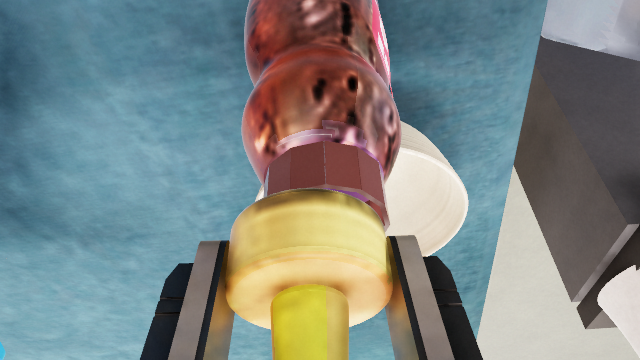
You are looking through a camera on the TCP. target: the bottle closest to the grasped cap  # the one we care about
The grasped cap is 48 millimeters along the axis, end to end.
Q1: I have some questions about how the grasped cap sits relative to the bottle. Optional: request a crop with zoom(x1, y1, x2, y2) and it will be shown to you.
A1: zoom(170, 80, 450, 360)
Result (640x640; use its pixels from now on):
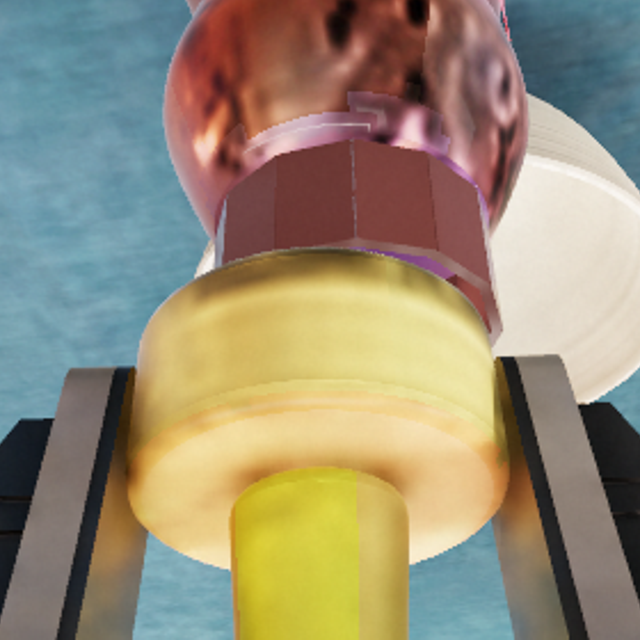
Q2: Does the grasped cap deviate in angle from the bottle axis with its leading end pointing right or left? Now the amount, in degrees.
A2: 0°
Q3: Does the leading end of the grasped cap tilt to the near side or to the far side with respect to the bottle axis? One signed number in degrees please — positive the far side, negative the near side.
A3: 1
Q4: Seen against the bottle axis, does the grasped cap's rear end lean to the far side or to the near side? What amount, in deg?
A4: near side, 1°
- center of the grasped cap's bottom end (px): (315, 353)
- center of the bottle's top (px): (356, 334)
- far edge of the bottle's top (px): (356, 410)
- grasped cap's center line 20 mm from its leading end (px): (318, 510)
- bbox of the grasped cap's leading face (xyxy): [140, 240, 488, 441]
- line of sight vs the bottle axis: 55°
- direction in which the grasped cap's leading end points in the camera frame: [-0.04, -0.74, 0.67]
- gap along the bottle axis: 0.003 m
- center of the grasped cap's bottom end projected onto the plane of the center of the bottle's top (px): (315, 335)
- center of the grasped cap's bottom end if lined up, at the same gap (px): (356, 352)
